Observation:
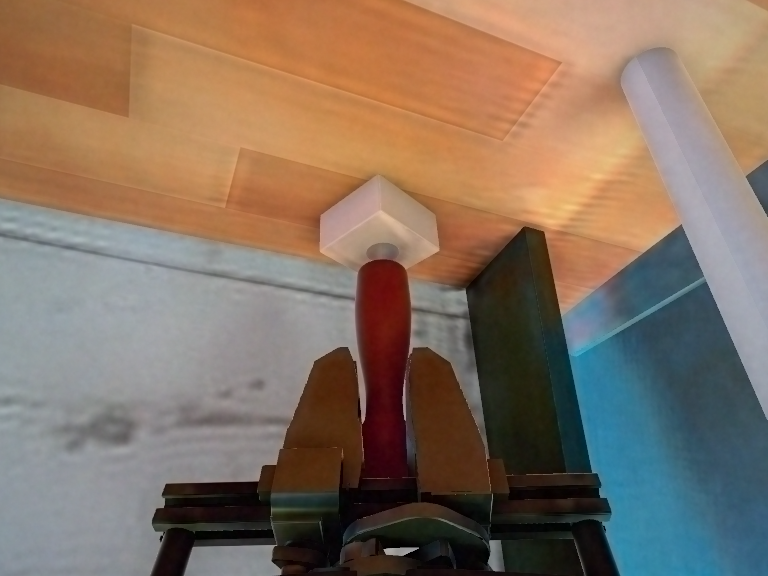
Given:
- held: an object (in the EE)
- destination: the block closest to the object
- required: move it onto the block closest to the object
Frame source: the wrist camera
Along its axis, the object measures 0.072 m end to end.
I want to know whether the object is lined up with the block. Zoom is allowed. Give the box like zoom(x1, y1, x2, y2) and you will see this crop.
zoom(220, 220, 560, 560)
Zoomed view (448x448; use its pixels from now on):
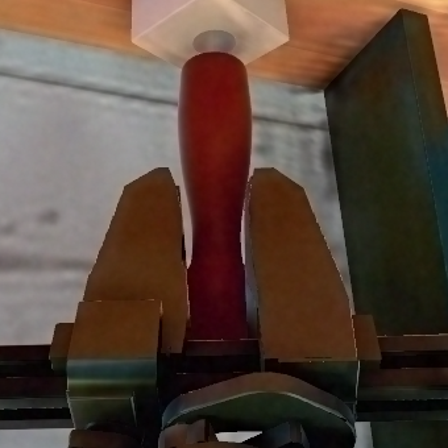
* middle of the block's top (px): (210, 41)
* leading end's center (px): (214, 72)
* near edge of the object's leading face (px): (213, 50)
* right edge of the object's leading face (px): (247, 71)
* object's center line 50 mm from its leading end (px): (216, 250)
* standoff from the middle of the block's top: 6.6 mm
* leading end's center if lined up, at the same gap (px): (211, 62)
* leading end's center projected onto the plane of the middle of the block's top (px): (212, 51)

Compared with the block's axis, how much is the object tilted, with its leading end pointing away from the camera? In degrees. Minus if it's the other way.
5

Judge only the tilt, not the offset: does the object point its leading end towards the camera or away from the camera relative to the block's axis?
away

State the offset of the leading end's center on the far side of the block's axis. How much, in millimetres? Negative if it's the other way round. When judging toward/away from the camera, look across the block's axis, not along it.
4.4

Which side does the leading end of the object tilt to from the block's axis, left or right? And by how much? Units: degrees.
right, 2°

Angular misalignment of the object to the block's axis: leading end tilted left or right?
right
